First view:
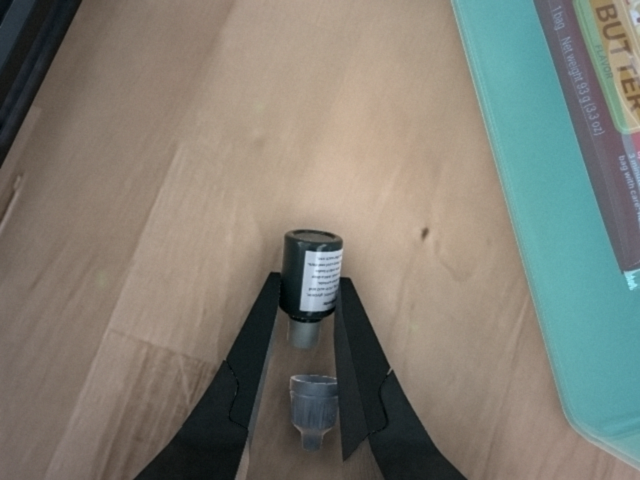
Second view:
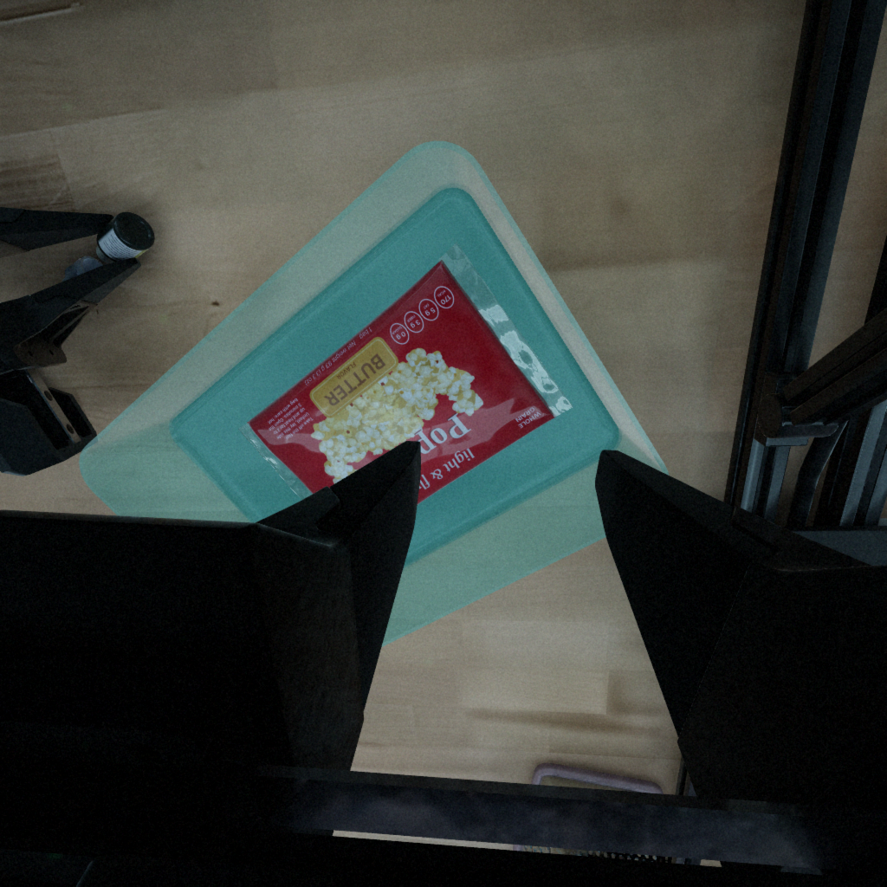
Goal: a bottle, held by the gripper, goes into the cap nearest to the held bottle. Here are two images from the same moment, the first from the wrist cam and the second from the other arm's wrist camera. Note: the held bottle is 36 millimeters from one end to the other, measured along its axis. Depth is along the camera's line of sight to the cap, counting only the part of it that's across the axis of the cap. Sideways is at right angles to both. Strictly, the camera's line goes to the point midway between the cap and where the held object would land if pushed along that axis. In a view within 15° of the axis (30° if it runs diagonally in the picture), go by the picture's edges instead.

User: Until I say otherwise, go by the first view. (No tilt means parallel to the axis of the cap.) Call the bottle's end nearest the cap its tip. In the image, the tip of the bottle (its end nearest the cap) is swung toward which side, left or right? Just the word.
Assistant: left

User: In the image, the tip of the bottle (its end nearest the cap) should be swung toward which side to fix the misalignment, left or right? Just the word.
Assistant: right

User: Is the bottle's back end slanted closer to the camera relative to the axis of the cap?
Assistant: Yes
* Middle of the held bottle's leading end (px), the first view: (303, 340)
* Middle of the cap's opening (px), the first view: (316, 379)
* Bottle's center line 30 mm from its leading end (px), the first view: (312, 253)
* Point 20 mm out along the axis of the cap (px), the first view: (321, 317)
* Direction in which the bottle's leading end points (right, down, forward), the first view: [-0.10, 0.96, 0.24]
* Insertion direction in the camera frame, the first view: [-0.08, 0.99, -0.15]
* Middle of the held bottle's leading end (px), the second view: (107, 253)
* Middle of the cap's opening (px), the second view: (95, 271)
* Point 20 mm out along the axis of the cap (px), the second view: (123, 258)
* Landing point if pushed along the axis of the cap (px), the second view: (90, 261)
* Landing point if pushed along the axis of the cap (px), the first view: (300, 378)
